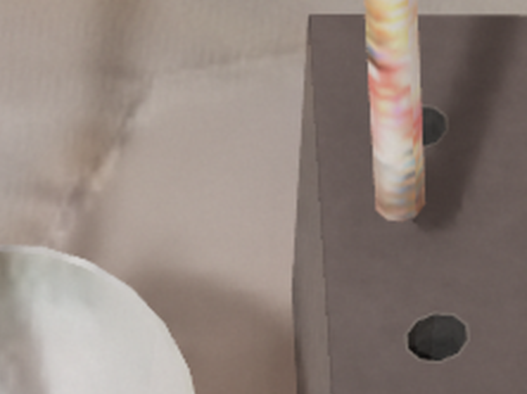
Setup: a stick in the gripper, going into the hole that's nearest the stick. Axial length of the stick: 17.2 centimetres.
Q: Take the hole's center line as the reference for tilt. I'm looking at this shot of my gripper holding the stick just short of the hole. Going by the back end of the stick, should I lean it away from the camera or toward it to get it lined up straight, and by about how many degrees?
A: Away from the camera, 5°

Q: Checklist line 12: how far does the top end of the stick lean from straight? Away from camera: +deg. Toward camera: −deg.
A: -5°

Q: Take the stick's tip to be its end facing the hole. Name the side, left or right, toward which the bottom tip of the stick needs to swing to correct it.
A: left

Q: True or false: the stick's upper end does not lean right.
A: true

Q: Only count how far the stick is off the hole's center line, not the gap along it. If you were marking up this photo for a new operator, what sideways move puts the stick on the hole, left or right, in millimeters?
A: Right, 4.6 mm

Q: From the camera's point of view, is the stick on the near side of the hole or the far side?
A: The far side.
